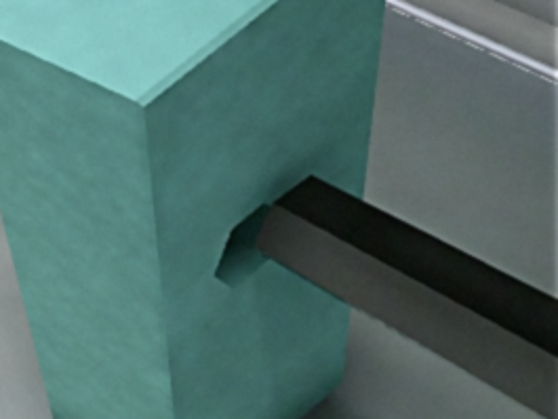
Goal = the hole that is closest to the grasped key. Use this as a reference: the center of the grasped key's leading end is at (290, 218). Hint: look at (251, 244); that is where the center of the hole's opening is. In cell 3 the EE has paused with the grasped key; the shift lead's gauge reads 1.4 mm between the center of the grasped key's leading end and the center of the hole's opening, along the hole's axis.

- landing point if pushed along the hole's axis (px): (278, 212)
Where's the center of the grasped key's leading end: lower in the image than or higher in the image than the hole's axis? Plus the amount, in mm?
higher, 3.7 mm
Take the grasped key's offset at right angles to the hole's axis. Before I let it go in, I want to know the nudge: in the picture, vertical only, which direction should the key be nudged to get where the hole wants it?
Down
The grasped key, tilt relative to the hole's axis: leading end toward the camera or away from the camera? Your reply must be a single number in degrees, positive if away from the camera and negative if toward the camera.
+2
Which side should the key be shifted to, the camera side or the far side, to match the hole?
The camera side, 1.0 mm.
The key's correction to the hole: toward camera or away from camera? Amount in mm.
Toward camera, 1.0 mm.
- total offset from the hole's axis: 3.8 mm
